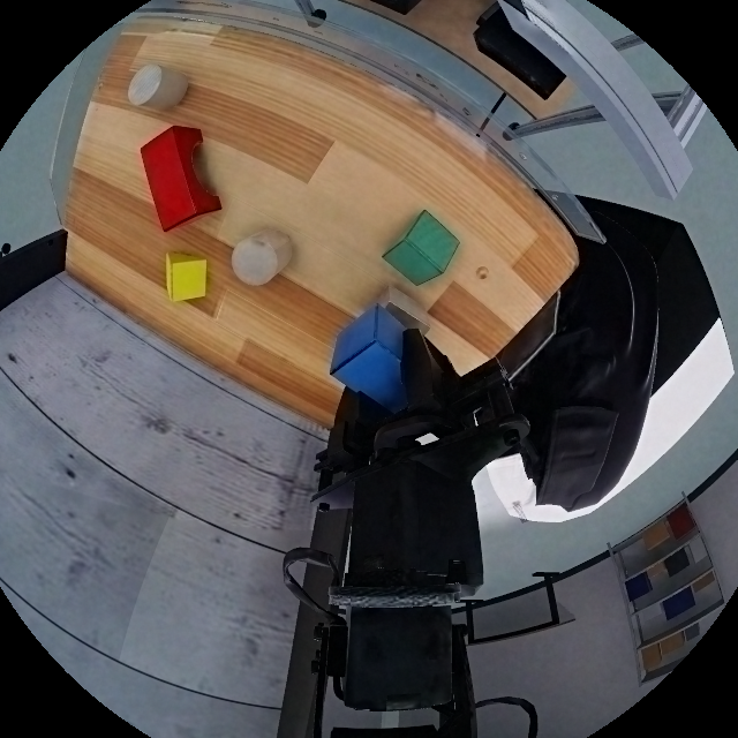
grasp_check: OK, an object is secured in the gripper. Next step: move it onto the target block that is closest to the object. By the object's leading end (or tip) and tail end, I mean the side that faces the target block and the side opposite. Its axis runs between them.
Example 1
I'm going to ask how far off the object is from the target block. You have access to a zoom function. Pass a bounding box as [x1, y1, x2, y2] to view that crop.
[320, 250, 480, 410]
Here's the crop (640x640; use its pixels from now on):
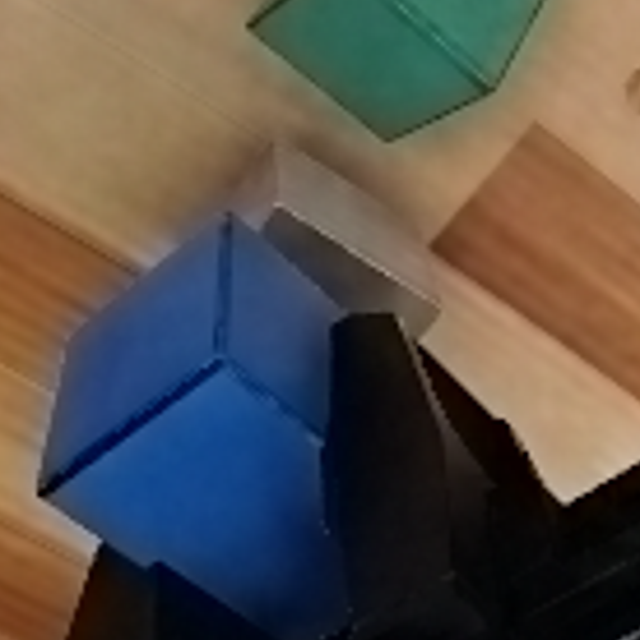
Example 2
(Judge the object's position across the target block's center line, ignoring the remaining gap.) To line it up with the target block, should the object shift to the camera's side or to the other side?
the camera's side
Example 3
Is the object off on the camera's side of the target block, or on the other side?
the other side
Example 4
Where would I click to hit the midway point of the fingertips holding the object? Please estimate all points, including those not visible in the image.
(296, 435)
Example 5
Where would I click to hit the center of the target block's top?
(303, 333)
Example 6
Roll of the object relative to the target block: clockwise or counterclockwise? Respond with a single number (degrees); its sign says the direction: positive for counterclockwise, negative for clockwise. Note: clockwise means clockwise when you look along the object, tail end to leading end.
-13
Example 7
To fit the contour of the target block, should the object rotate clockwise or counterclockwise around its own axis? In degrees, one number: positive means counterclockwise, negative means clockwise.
+13
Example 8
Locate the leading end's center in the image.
(308, 409)
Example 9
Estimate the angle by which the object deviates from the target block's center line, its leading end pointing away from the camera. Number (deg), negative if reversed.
-9
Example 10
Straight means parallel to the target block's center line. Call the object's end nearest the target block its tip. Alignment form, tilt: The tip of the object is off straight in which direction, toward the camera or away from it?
The tip is off straight by 9° toward the camera.
